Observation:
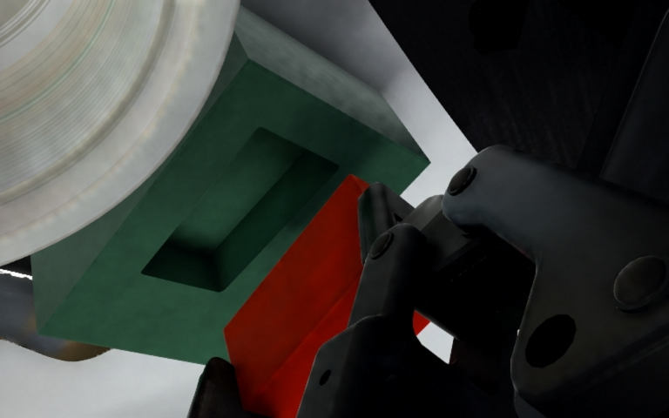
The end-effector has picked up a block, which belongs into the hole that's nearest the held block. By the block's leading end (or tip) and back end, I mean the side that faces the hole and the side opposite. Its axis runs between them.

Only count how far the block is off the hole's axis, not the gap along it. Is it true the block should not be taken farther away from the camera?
No

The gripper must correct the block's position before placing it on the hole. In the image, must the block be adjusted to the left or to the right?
To the left

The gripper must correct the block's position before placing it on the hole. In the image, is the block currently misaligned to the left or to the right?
To the right

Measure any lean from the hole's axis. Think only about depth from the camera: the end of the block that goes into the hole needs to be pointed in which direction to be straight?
Toward the camera
